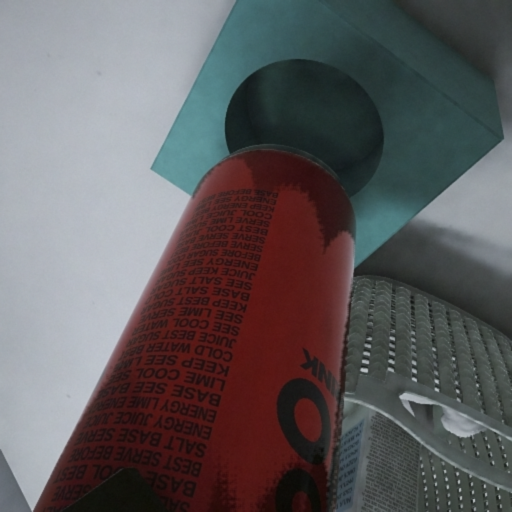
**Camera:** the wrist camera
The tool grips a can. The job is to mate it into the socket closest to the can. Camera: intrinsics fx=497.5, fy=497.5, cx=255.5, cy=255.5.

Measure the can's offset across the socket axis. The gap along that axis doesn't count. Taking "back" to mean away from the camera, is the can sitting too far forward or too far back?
too far back

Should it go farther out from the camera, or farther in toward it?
Farther in toward the camera, 17.3 mm.

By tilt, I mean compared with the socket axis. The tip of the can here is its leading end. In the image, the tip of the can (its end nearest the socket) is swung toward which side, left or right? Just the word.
left
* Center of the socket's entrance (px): (301, 140)
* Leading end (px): (275, 209)
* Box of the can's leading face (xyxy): [204, 142, 351, 264]
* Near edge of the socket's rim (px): (333, 66)
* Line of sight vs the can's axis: 37°
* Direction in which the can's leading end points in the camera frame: [0.19, -0.66, 0.73]
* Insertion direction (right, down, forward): [0.28, -0.63, 0.72]
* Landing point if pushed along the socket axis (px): (288, 179)
